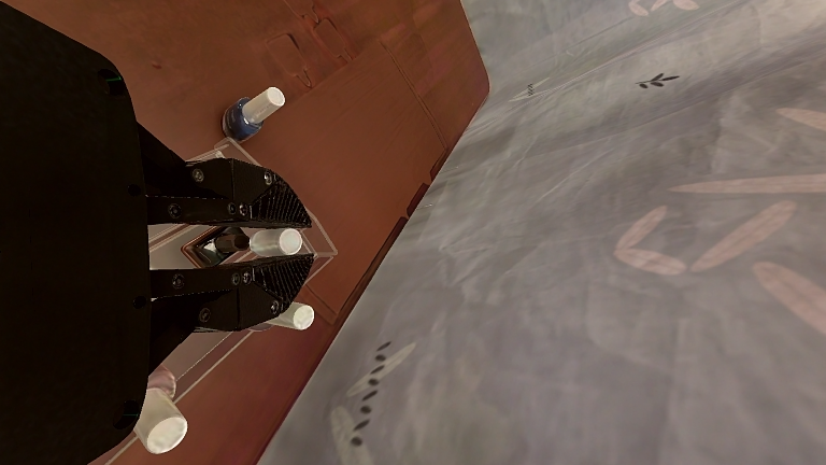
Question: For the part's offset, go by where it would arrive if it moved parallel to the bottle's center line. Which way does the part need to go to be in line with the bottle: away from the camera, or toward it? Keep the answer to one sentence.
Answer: It needs to go toward the camera.
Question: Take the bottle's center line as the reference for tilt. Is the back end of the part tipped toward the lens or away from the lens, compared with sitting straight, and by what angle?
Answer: Away from the lens, 5°
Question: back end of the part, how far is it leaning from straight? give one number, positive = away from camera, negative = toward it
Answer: +5°
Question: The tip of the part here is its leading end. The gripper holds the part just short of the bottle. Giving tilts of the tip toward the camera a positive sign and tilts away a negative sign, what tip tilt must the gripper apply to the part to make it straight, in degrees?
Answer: -5°
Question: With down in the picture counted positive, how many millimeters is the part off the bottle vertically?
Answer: 2 mm
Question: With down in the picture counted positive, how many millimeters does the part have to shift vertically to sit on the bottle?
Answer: -2 mm
